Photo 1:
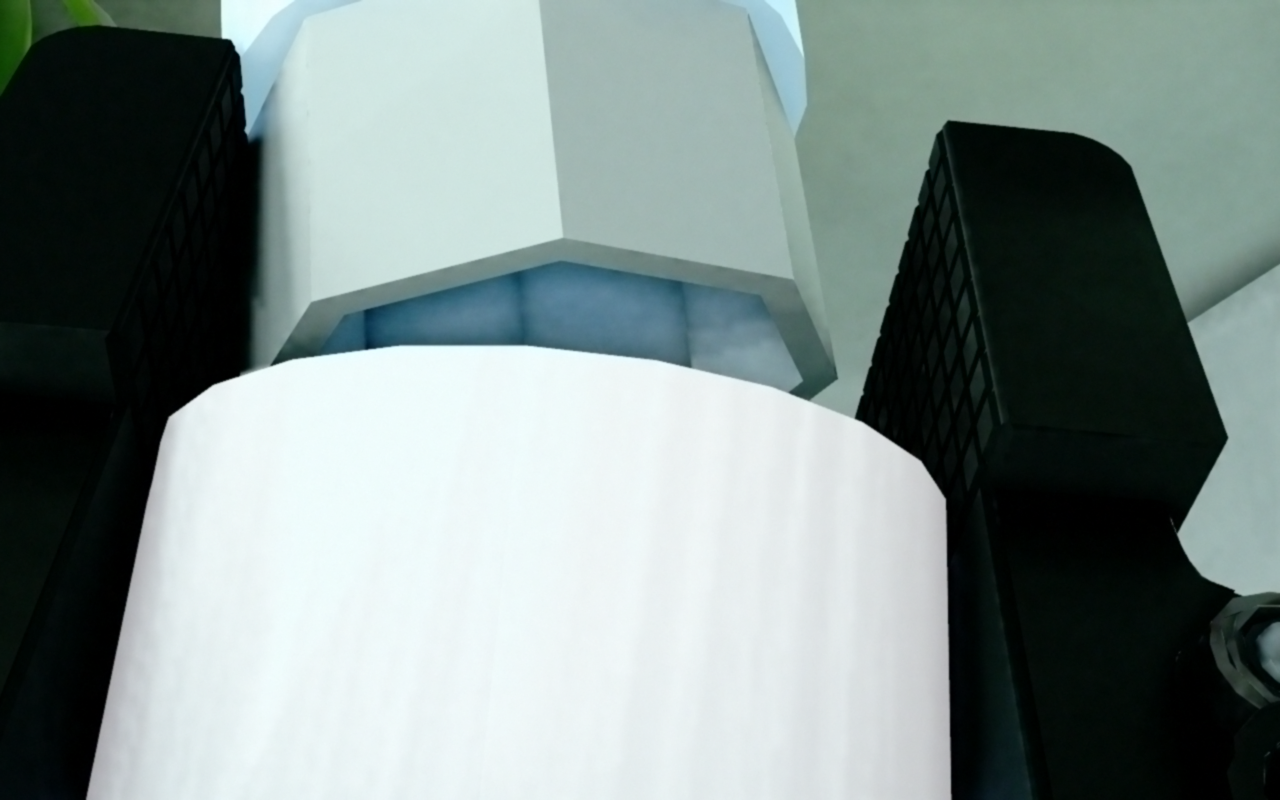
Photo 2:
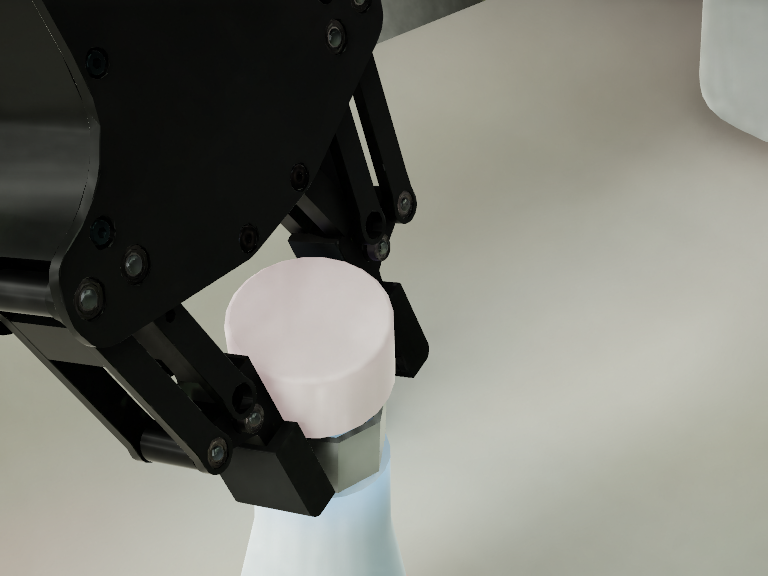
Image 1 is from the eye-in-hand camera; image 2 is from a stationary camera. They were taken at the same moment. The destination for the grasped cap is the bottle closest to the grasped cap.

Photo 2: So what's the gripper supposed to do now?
Swing the grasped cap's rear end 3° to the right and 10° away from the viewer, pivoting on its leading end. Move the grasped cap 1.5 mm to the right. Then slide it straight on.
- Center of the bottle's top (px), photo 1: [547, 395]
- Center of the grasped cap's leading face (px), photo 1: [554, 510]
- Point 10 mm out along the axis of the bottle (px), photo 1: [569, 627]
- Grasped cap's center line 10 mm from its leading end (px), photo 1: [530, 770]
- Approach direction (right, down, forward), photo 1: [-0.11, -0.90, 0.42]
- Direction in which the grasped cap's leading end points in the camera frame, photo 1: [0.06, -0.92, 0.39]
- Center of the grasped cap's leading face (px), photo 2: [314, 372]
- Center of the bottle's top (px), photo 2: [322, 397]
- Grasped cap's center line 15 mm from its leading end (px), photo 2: [309, 319]
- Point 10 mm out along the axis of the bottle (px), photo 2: [322, 357]
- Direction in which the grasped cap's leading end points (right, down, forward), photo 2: [0.02, 0.67, 0.75]
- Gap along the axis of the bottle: 5.7 mm
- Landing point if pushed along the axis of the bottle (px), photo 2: [314, 395]
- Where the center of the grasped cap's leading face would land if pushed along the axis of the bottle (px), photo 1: [542, 378]
